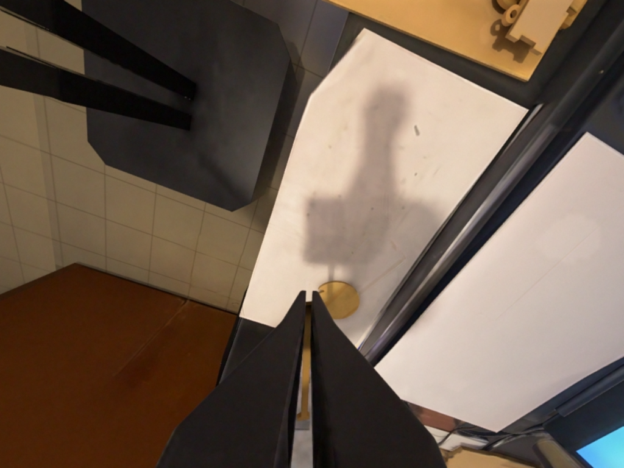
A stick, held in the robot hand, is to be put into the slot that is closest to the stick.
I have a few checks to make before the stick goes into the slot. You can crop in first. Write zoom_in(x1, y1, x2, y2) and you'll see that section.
zoom_in(250, 360, 350, 460)
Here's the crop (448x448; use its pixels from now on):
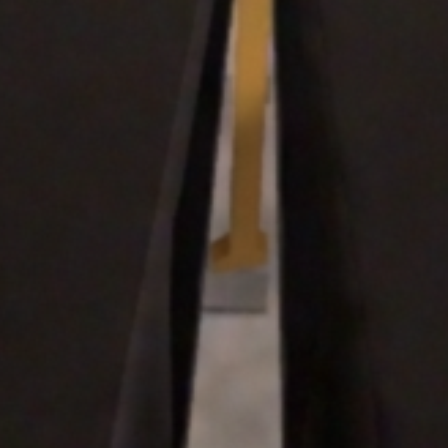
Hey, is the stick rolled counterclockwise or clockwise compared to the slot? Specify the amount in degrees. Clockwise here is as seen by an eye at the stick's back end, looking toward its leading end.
counterclockwise, 9°
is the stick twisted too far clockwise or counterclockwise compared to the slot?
counterclockwise
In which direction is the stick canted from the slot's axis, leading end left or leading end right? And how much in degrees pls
right, 1°
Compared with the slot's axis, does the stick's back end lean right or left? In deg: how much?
left, 1°
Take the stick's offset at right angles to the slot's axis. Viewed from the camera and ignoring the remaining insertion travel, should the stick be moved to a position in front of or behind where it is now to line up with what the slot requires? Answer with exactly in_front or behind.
behind
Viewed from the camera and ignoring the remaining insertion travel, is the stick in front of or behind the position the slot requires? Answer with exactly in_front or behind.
in_front
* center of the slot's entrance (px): (234, 293)
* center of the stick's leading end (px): (239, 258)
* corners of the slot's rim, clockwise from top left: (201, 272), (269, 273), (269, 314), (199, 312)
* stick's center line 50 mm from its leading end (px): (246, 71)
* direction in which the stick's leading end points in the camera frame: [-0.04, 0.93, 0.36]
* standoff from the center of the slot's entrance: 21.3 mm
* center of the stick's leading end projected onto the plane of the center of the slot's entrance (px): (235, 324)
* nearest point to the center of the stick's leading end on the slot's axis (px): (238, 227)
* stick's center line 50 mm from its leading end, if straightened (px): (251, 71)
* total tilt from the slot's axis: 1°
